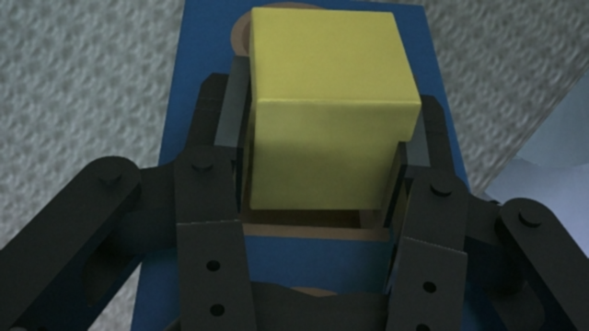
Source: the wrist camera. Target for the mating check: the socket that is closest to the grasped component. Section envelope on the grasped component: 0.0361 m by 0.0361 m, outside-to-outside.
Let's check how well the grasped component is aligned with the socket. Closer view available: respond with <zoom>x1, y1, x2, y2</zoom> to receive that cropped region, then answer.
<zoom>160, 10, 480, 330</zoom>
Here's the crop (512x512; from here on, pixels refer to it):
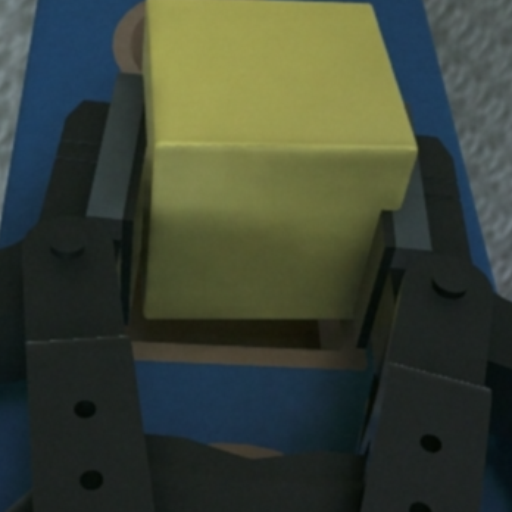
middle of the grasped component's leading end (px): x=245, y=239
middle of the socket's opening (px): x=225, y=258
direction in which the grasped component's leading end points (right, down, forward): [-0.09, 0.69, 0.72]
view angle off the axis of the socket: 42°
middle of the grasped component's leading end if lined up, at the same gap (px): x=227, y=248
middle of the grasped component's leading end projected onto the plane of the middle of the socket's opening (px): x=243, y=249
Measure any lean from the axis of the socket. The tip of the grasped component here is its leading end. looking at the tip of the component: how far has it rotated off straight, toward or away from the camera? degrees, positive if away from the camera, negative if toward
-2°
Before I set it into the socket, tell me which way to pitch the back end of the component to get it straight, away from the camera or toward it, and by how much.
Toward the camera by 2°
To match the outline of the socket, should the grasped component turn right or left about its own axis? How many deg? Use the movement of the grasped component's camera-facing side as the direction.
left, 3°
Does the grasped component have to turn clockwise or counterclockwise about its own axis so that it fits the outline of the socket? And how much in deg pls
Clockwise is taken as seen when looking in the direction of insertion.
clockwise, 3°
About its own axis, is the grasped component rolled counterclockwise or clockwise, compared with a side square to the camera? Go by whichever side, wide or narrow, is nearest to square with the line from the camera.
counterclockwise
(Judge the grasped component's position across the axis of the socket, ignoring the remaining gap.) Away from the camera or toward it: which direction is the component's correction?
Toward the camera.
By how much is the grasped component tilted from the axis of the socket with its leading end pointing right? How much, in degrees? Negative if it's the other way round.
0
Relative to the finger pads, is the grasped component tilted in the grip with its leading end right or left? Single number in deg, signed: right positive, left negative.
0
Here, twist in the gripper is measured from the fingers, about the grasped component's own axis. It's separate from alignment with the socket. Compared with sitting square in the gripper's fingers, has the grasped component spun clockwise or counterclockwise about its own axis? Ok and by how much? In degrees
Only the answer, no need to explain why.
counterclockwise, 8°
